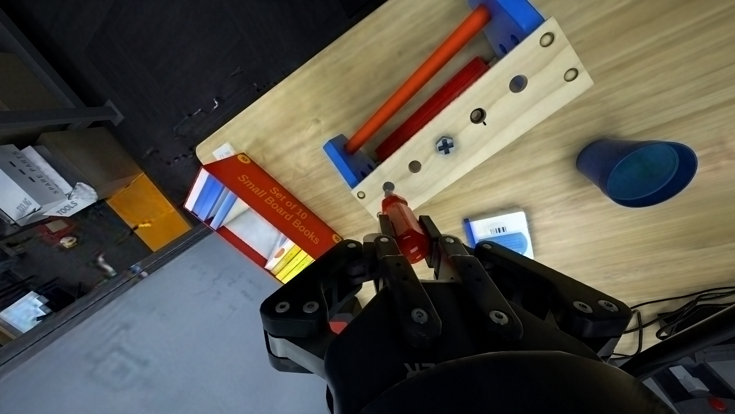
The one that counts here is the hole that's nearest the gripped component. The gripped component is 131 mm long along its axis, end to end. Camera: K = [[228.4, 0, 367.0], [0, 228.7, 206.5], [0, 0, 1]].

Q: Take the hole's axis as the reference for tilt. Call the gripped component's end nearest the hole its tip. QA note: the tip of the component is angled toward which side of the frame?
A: Left
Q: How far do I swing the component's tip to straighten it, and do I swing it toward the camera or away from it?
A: 10.5°, toward the camera
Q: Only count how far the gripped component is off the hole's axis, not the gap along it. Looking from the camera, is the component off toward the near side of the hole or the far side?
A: Near side
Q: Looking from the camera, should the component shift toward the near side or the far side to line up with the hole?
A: Far side
